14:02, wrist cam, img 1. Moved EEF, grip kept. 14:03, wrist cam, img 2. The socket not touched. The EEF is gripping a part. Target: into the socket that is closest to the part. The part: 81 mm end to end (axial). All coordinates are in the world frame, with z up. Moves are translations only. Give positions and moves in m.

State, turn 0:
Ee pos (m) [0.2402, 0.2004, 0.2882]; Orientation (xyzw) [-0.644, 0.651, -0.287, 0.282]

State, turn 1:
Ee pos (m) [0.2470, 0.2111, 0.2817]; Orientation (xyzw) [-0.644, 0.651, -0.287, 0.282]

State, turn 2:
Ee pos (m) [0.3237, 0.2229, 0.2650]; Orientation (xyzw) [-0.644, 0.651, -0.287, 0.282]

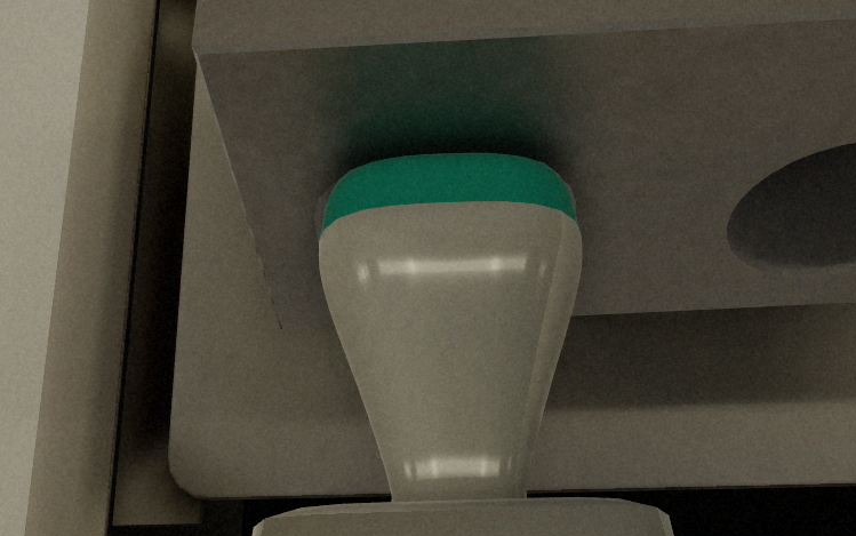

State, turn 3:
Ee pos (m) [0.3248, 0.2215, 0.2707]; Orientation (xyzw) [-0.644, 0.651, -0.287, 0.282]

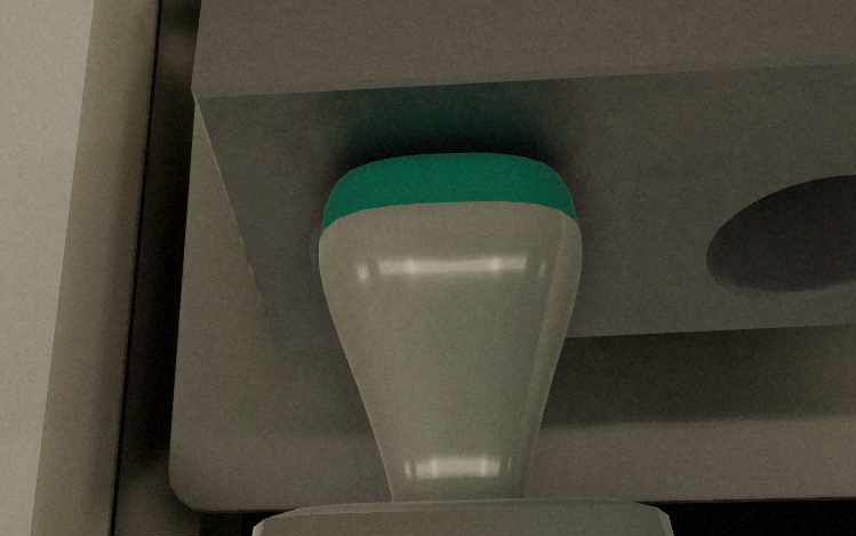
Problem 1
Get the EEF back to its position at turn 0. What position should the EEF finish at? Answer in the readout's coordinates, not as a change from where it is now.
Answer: [0.2402, 0.2004, 0.2882]
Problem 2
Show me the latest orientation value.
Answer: [-0.644, 0.651, -0.287, 0.282]
